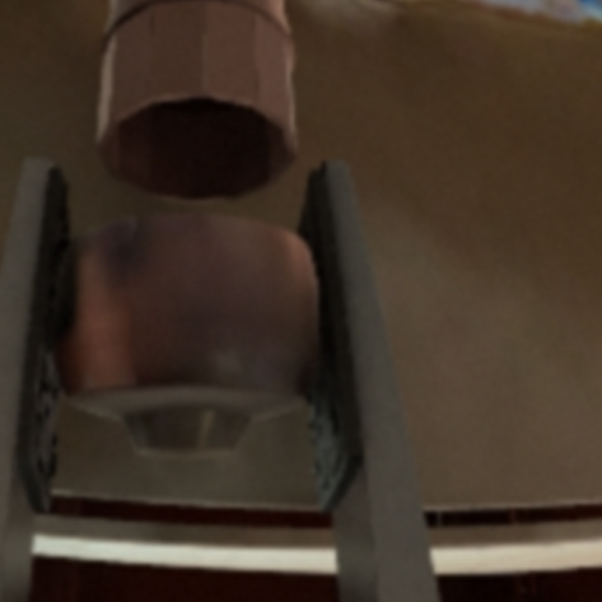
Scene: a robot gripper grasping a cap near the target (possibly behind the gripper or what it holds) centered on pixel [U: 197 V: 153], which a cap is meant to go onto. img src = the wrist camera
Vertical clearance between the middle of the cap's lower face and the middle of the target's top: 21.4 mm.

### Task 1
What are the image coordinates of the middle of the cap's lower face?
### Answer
[187, 259]
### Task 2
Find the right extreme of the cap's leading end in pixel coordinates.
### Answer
[310, 259]
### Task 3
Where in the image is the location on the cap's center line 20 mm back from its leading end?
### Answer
[186, 384]
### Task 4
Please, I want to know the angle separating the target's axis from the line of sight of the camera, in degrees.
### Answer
56
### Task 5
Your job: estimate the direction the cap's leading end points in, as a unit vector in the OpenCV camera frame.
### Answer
[0.02, -0.90, 0.43]
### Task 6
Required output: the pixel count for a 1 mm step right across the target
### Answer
5.8
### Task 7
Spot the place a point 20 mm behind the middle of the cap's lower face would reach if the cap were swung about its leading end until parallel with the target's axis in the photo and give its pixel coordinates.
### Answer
[185, 379]
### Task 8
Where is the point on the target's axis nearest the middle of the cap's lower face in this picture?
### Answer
[197, 264]
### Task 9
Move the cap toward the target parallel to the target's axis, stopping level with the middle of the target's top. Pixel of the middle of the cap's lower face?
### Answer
[188, 147]
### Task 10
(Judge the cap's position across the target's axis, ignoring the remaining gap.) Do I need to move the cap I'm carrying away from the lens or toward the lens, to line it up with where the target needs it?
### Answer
I need to move it away from the lens.
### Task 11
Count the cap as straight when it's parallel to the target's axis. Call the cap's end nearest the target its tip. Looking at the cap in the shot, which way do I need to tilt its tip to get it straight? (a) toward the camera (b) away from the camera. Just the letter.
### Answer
b
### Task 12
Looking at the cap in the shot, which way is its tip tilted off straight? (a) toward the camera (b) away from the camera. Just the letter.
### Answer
a
